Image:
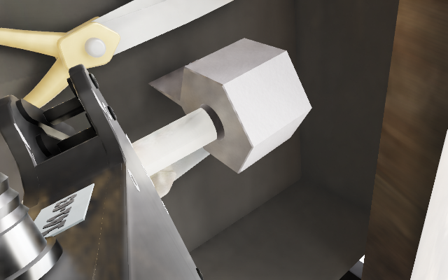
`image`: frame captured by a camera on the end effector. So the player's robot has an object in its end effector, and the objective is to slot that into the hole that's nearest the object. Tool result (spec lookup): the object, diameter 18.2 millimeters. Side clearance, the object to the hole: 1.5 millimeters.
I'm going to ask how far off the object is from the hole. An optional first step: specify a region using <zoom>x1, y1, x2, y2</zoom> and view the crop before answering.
<zoom>130, 100, 250, 220</zoom>
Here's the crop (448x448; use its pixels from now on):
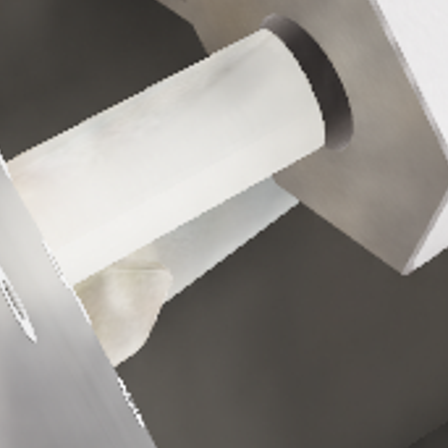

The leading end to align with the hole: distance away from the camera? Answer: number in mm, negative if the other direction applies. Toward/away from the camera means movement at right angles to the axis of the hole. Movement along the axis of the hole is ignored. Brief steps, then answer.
Leading end at (292, 87), hole at (304, 83)
Gap along the axis ≈ 1.6 mm
Pushed straight in, it lands at (301, 82)
Its miss has a component of 2.4 px away from the camera
Scale that way ≈ 3.02 px/mm
Offset = 2.4 / 3.02 = 0.8 mm
So: -0.8

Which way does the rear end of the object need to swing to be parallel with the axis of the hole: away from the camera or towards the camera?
Towards

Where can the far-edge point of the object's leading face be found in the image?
(279, 96)

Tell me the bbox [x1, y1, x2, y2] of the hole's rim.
[258, 14, 353, 150]

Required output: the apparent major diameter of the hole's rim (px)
153

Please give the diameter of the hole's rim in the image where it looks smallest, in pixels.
64

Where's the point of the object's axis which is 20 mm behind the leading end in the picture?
(166, 155)

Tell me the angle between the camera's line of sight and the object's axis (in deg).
75

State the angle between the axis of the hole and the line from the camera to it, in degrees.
65

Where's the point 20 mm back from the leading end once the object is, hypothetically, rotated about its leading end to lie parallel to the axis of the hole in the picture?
(173, 157)

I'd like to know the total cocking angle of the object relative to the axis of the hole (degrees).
10
